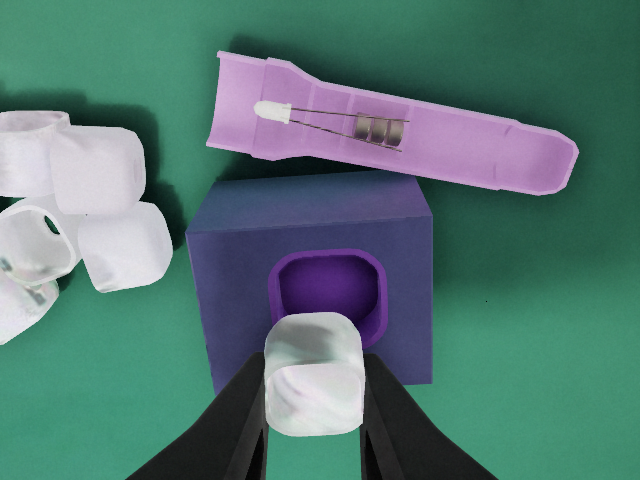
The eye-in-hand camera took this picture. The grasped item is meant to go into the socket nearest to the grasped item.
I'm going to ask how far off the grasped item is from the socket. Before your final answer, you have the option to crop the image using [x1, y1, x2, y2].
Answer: [210, 240, 430, 460]
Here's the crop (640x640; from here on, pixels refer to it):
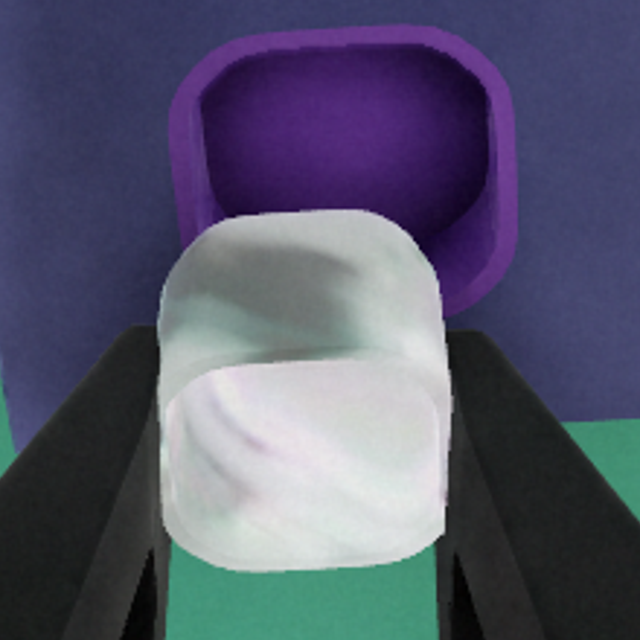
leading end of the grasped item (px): (304, 295)
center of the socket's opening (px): (345, 183)
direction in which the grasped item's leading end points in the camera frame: [0.00, -0.51, 0.86]
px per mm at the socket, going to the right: 13.3
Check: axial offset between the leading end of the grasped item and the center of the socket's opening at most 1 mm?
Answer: no
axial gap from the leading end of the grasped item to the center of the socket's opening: 6.8 mm
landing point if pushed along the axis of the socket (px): (306, 245)
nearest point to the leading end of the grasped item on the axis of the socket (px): (345, 231)
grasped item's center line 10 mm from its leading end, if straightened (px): (302, 378)
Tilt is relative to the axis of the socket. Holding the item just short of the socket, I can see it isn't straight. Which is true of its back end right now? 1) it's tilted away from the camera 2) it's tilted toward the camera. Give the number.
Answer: 1
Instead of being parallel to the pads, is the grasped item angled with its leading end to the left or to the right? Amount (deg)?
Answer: 0°
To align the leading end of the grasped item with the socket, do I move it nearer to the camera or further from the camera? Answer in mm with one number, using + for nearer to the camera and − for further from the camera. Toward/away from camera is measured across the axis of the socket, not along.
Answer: 5.5
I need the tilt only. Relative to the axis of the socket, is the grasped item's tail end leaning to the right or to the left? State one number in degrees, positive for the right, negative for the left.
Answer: 1
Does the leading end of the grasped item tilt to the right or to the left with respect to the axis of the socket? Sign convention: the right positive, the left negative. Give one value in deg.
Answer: -1
